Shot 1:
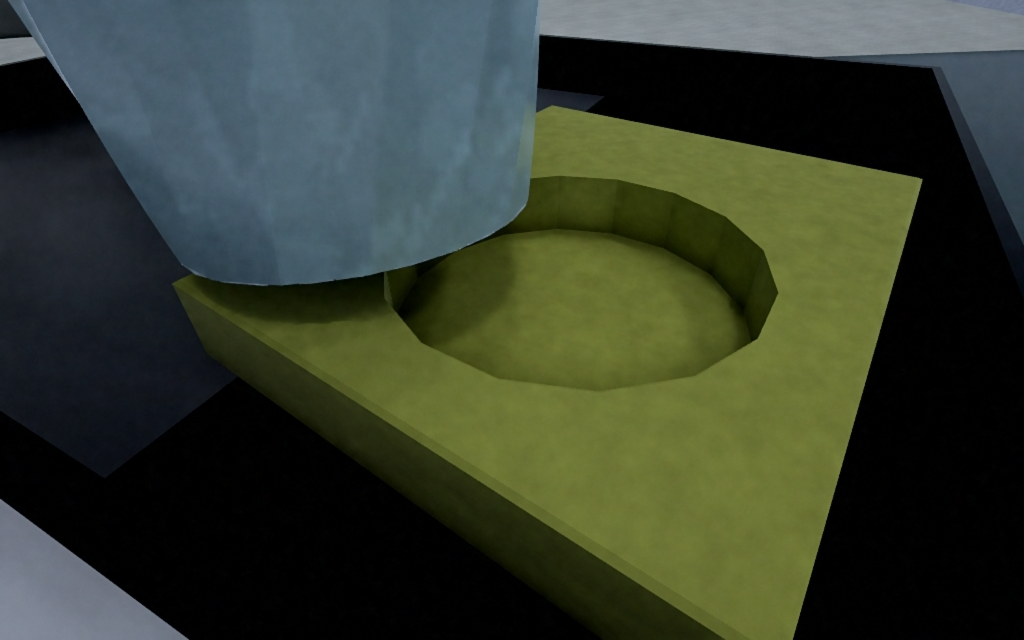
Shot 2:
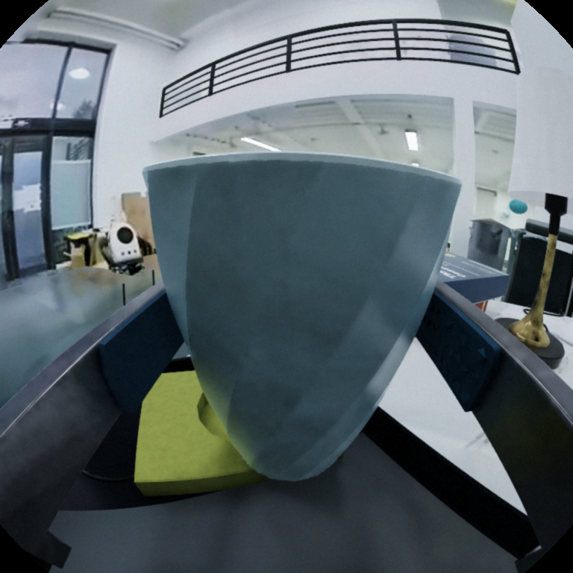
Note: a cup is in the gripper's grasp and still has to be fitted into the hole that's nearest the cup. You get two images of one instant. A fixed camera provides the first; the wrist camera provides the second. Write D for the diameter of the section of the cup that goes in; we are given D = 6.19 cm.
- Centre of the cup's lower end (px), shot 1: (362, 209)
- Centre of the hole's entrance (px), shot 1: (573, 252)
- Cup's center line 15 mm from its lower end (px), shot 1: (340, 119)
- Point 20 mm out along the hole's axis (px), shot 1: (581, 135)
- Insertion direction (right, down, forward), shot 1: [0.01, 0.78, 0.62]
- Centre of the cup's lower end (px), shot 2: (289, 432)
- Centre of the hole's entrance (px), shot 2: (247, 404)
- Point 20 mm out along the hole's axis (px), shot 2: (245, 380)
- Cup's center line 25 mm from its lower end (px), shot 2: (291, 406)
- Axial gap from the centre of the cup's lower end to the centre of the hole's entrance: 5 mm
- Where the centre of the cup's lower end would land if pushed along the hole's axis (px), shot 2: (289, 438)
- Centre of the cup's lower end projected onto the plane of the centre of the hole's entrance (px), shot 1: (367, 234)
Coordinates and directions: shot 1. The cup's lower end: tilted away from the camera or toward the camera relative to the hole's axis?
Toward
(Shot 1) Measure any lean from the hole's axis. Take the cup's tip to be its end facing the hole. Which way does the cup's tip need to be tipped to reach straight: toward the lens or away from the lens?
Away from the lens, by 8°.
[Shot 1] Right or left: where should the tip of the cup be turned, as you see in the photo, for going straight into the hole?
left
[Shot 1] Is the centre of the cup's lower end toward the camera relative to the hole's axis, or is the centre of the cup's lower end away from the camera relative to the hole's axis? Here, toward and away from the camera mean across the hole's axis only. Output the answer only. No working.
Away
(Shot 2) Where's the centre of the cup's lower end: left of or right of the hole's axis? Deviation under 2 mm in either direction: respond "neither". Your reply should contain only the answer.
Right
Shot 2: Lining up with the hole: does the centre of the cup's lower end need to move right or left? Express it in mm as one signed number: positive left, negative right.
24
